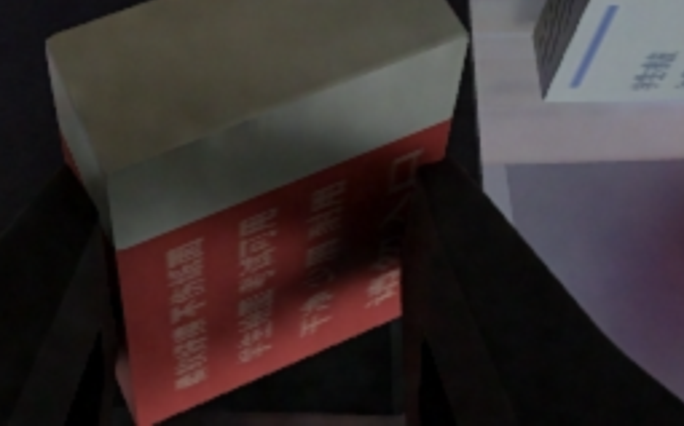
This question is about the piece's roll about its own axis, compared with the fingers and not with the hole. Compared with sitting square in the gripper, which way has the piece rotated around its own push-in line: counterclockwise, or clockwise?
It has rotated counterclockwise, by 26 degrees.

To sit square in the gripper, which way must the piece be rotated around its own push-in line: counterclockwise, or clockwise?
It must be rotated clockwise, by 26 degrees.

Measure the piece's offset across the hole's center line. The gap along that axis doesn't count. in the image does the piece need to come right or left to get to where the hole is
left

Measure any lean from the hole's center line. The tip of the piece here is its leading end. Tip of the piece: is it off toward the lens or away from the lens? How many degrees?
Toward the lens, 7°

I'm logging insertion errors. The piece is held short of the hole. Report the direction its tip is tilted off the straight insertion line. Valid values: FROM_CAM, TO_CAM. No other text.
TO_CAM

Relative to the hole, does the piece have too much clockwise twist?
No.
